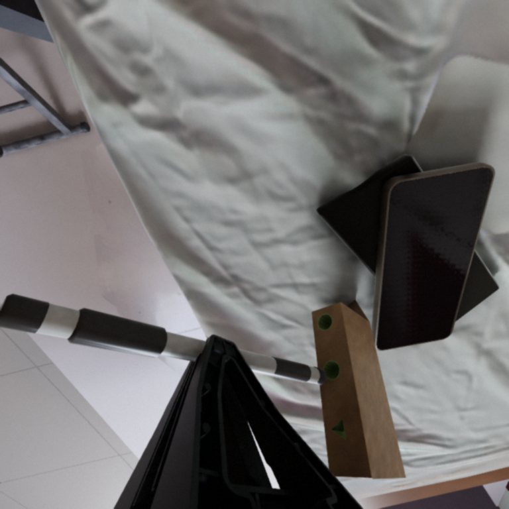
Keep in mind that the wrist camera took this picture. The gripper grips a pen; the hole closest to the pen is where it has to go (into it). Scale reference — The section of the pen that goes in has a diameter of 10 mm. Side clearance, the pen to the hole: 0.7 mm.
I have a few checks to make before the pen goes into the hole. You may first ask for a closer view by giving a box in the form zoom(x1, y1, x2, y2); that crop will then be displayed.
zoom(270, 320, 370, 420)
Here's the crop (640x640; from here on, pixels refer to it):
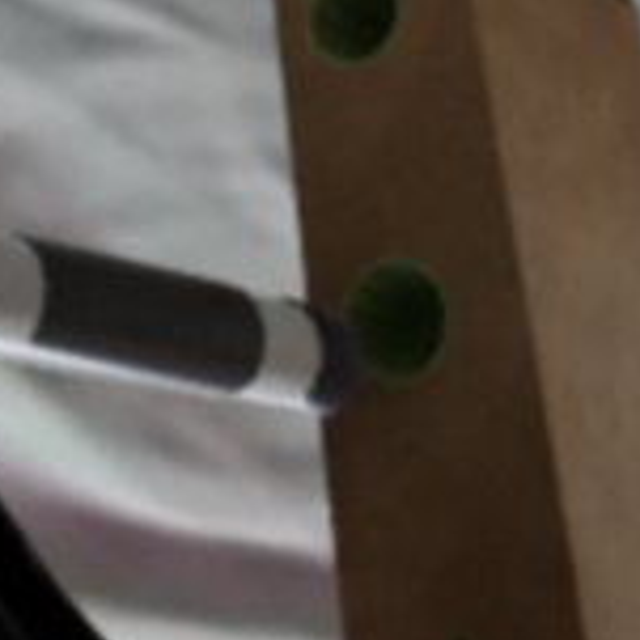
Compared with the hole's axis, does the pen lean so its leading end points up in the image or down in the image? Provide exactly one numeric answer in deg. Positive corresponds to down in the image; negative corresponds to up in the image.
-4
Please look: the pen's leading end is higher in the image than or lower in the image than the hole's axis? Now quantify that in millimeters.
lower, 6.2 mm
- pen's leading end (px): (323, 361)
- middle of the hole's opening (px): (394, 319)
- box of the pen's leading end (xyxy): [281, 308, 367, 416]
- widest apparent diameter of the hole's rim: 118 px
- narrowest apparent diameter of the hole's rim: 98 px
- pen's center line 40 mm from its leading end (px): (57, 305)
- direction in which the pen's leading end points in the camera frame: [0.70, 0.38, 0.61]
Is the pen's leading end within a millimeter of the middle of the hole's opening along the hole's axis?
no
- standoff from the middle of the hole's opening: 11.4 mm
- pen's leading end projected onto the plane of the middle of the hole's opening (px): (384, 383)
